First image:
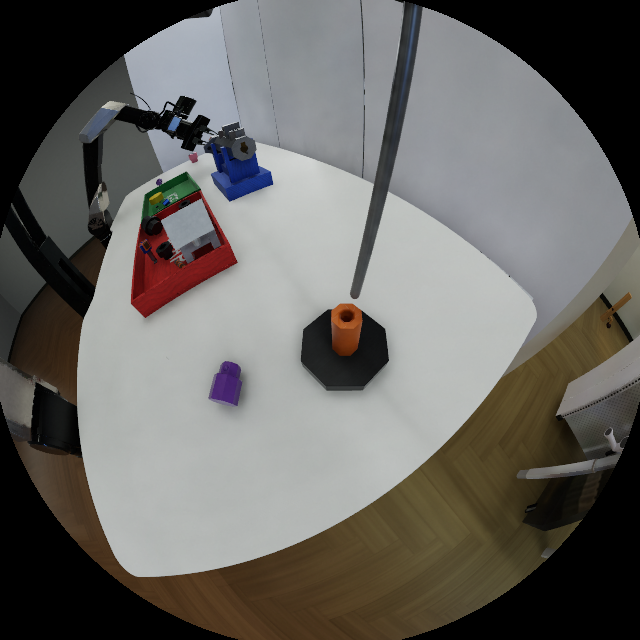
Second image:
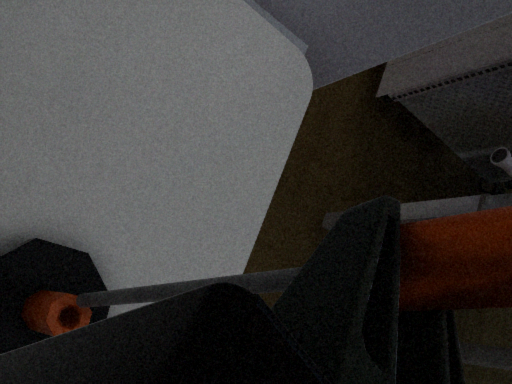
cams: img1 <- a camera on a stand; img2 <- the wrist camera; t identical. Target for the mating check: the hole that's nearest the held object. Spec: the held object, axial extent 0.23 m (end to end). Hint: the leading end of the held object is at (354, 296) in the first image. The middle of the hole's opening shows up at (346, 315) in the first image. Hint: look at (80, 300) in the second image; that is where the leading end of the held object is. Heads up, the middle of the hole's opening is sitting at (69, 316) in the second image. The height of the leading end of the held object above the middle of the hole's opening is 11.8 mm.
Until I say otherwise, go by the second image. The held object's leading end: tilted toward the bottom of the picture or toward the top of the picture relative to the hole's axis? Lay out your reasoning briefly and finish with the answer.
Leading end at (80, 300)
50 mm back along its center line: (137, 295)
If it were straight, that would be at (126, 307)
The difference has a component of 14.0 px toward the top of the picture
At about 2.71 px/mm, that's 14.0 / 2.71 = 5.2 mm
Its tail end leans asin(5.2 / 50) = 6° that way, so its leading end points toward the bottom of the picture
Answer: Down

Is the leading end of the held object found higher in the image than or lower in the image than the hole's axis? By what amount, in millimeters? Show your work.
Leading end at (80, 300), hole at (69, 316)
Gap along the axis ≈ 11.8 mm
Pushed straight in, it lands at (71, 299)
Its miss has a component of 17.1 px toward the top of the picture
Scale that way ≈ 2.25 px/mm
Offset = 17.1 / 2.25 = 7.6 mm
Answer: Higher, 7.6 mm

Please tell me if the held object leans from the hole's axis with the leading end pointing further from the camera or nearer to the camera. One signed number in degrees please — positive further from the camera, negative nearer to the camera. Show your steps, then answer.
If it were straight, the held object would be seen about 20° from end-on
It's seen about 24° from end-on
Its tail end leans 24 - 20 = 4° further from the camera, so its leading end points nearer to the camera
Answer: -4
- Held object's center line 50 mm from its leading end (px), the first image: (371, 228)
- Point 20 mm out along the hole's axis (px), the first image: (347, 296)
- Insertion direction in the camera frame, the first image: [0.06, 0.54, 0.84]
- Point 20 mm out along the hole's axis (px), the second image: (84, 319)
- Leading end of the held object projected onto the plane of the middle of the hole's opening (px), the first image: (353, 307)
